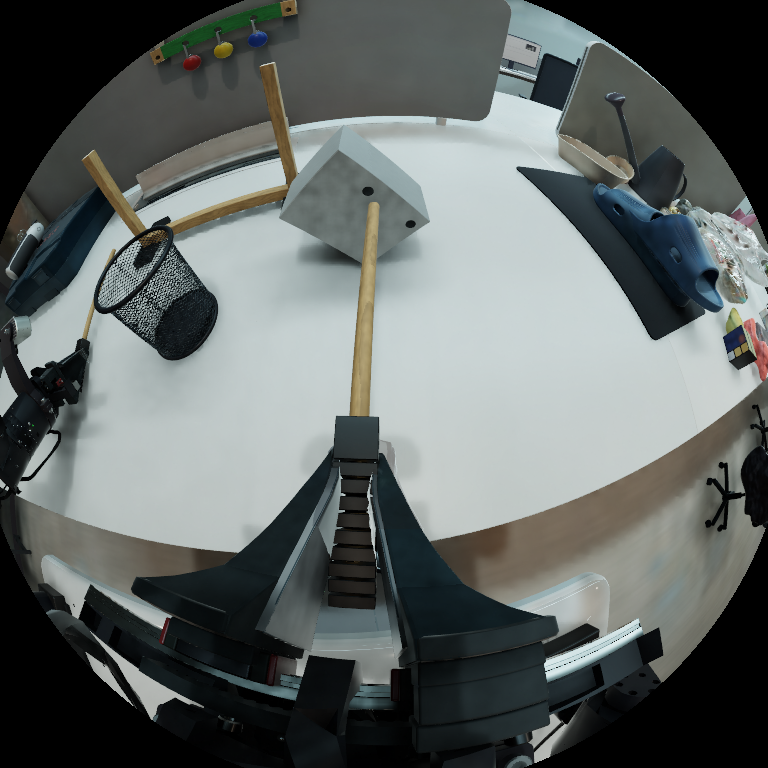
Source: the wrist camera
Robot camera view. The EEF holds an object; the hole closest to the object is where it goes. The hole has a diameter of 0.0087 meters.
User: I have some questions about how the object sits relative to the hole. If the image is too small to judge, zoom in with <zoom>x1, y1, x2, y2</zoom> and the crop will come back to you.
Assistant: <zoom>330, 160, 430, 260</zoom>
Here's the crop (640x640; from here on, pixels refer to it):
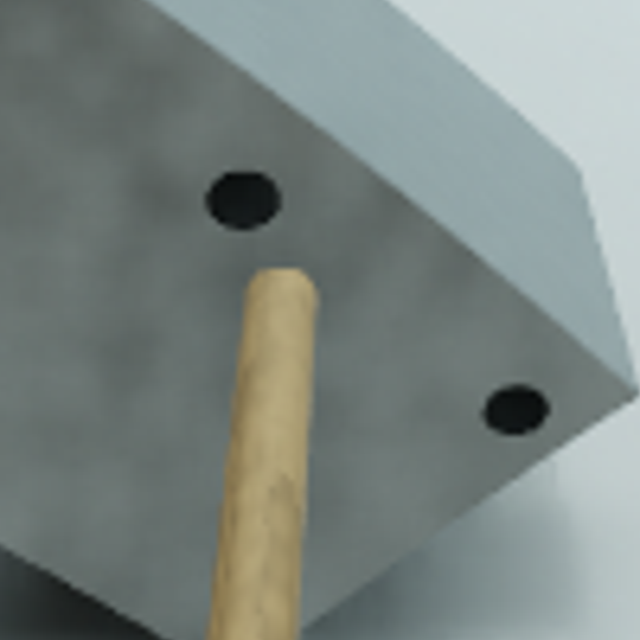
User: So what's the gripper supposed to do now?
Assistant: Swing the object's back end 4 degrees right and 5 degrees to the far side, pivoting on its leading end. Move the object 4 mm left and 3 mm to the near side. Then push it straight in.
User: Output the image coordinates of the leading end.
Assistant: (281, 292)
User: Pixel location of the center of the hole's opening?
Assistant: (243, 200)
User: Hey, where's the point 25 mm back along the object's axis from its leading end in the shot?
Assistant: (271, 407)
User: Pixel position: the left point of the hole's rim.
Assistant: (205, 202)
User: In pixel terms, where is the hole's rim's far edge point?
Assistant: (244, 229)
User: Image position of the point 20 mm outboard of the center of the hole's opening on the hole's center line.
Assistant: (244, 288)
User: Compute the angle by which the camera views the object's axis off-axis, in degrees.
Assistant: 30
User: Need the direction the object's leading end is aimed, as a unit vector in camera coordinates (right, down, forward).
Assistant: [0.02, -0.91, 0.41]
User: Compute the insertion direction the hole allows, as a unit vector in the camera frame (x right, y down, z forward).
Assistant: [-0.05, -0.94, 0.34]
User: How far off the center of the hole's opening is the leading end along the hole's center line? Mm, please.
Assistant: 17 mm
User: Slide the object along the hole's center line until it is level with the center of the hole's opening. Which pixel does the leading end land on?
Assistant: (278, 216)
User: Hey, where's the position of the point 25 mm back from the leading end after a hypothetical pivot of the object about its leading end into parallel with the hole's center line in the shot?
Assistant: (287, 422)
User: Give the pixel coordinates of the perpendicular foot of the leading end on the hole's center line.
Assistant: (244, 275)
